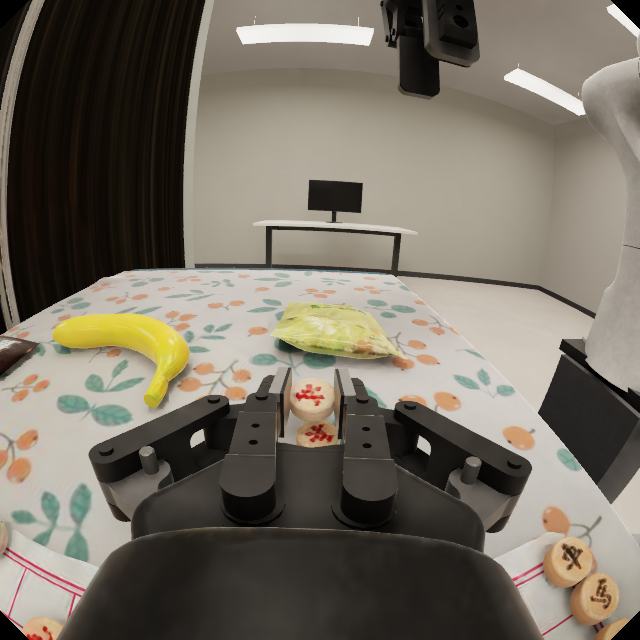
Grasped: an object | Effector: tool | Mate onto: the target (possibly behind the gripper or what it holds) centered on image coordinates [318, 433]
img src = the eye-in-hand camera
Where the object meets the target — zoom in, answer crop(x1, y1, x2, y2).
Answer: crop(240, 370, 350, 480)
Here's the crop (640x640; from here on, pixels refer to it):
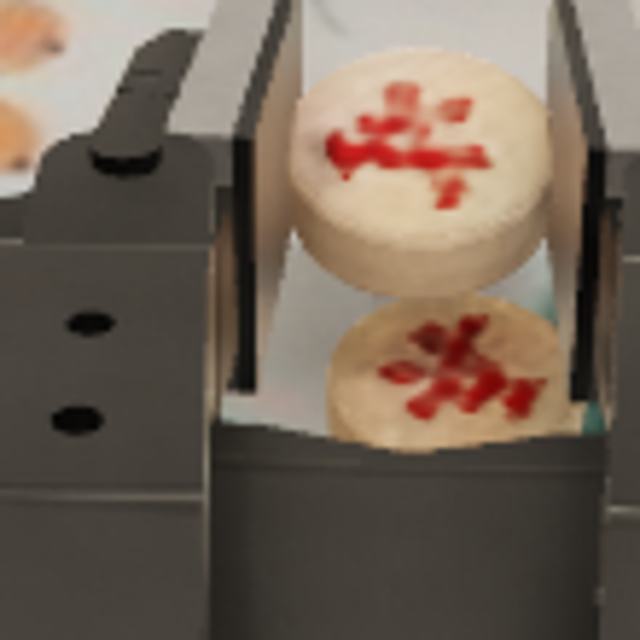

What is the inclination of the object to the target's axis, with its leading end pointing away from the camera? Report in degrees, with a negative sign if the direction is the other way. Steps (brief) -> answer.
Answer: If it were straight, the object would be seen about 52° from end-on
It's seen about 42° from end-on
Its back end leans 52 - 42 = 10° toward the camera, so its leading end points away from the camera
Answer: 10

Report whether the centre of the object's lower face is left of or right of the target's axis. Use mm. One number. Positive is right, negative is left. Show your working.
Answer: Leading end at (420, 205), target at (457, 367)
Gap along the axis ≈ 15.9 mm
Pushed straight on, it lands at (414, 332)
Its miss has a component of 44.0 px left
Scale that way ≈ 10.39 px/mm
Offset = 44.0 / 10.39 = 4.2 mm
Answer: -4.2

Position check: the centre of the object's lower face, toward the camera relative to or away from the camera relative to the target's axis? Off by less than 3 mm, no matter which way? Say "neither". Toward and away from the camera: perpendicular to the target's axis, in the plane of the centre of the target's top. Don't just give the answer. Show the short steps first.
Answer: Leading end at (420, 205), target at (457, 367)
Gap along the axis ≈ 15.9 mm
Pushed straight on, it lands at (414, 332)
Its miss has a component of 33.5 px away from the camera
Scale that way ≈ 6.83 px/mm
Offset = 33.5 / 6.83 = 4.9 mm
Answer: away
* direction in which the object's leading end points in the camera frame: [-0.03, 0.85, 0.52]
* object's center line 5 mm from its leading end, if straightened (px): (421, 162)
